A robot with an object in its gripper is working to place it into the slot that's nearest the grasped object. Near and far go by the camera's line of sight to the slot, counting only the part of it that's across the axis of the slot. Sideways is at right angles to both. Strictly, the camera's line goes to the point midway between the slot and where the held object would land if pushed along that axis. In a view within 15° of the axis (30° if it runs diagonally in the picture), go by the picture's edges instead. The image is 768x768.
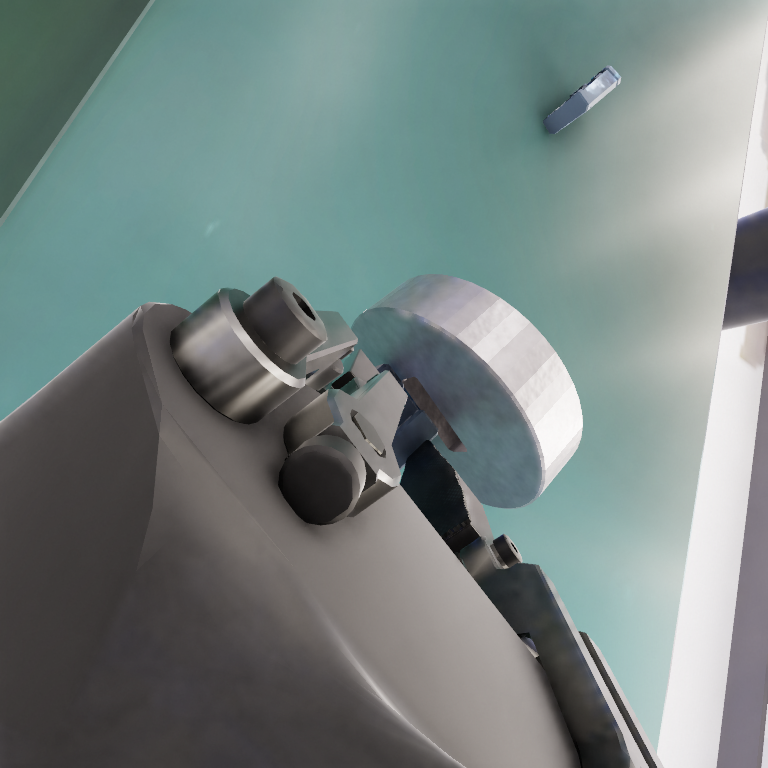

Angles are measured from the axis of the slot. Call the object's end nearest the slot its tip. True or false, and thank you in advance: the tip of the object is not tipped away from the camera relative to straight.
True
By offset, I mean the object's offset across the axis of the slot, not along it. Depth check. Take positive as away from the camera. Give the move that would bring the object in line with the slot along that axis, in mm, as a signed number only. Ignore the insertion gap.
-2.7
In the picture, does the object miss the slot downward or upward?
It misses upward in the picture.
